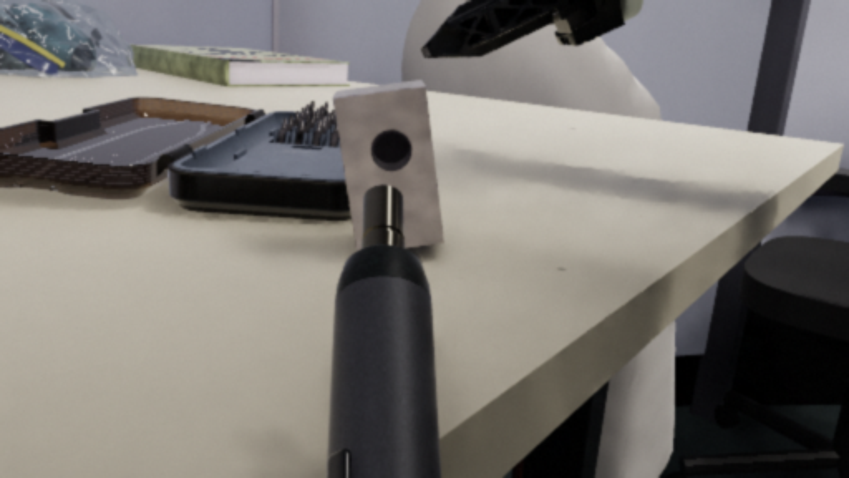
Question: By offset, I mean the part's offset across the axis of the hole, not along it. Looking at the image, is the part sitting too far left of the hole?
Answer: Yes
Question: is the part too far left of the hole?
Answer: yes
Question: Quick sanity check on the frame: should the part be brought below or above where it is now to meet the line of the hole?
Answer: Below
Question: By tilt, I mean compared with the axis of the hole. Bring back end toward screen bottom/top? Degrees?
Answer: Toward screen top, 34°
